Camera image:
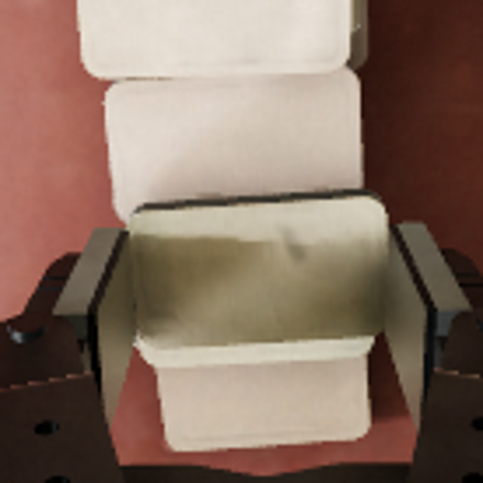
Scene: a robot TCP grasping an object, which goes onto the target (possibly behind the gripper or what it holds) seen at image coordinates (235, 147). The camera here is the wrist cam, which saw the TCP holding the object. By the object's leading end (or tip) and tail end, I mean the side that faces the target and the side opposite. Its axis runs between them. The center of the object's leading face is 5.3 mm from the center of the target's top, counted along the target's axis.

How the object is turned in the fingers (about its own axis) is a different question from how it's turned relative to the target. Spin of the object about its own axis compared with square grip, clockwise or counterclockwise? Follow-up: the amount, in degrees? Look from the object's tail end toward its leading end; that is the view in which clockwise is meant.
3° counterclockwise

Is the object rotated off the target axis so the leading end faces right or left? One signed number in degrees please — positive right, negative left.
0

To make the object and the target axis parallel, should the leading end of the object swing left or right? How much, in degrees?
0°

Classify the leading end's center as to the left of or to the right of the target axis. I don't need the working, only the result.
right

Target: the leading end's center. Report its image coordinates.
[259, 265]

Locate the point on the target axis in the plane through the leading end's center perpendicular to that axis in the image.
[235, 155]

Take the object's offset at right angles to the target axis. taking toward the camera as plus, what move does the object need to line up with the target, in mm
+22 mm

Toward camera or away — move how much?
22 mm toward the camera.

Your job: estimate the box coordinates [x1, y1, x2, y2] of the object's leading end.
[126, 186, 385, 338]

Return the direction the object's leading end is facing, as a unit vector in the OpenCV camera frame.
[0.02, -0.31, 0.95]

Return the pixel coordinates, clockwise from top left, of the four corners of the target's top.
[100, 81], [360, 62], [365, 211], [118, 227]

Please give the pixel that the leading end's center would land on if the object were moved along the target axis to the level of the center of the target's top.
[258, 253]
